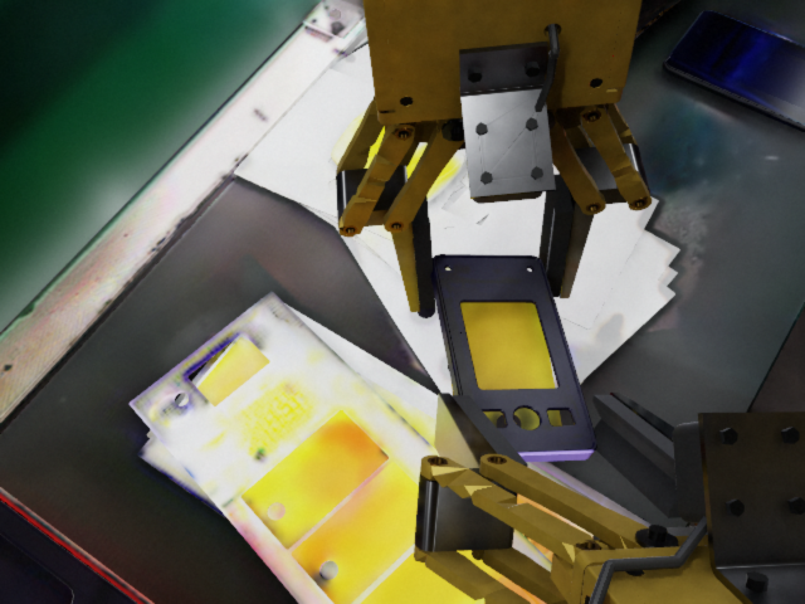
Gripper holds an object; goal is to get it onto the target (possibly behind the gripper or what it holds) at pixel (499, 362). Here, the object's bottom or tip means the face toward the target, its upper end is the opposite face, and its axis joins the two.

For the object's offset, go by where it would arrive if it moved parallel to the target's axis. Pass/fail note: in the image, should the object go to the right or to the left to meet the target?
To the left
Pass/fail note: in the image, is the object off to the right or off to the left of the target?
Off to the right
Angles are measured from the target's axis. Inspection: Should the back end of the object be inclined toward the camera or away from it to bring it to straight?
The back end should be inclined 11° toward the camera.
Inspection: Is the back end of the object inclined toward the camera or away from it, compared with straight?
The back end is inclined 11° away from the camera.
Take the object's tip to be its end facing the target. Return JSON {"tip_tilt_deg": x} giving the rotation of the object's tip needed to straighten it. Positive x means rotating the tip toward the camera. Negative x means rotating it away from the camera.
{"tip_tilt_deg": -11}
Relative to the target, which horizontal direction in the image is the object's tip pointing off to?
Left
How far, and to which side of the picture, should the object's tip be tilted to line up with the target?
13° to the right
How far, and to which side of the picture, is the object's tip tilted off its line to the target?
13° to the left
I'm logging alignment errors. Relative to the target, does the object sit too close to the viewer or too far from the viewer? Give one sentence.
It sits too close to the viewer.
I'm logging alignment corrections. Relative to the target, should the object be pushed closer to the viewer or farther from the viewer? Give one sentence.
It should be pushed farther from the viewer.
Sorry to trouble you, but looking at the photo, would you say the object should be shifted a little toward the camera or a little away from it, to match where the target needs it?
away
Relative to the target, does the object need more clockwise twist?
Yes.
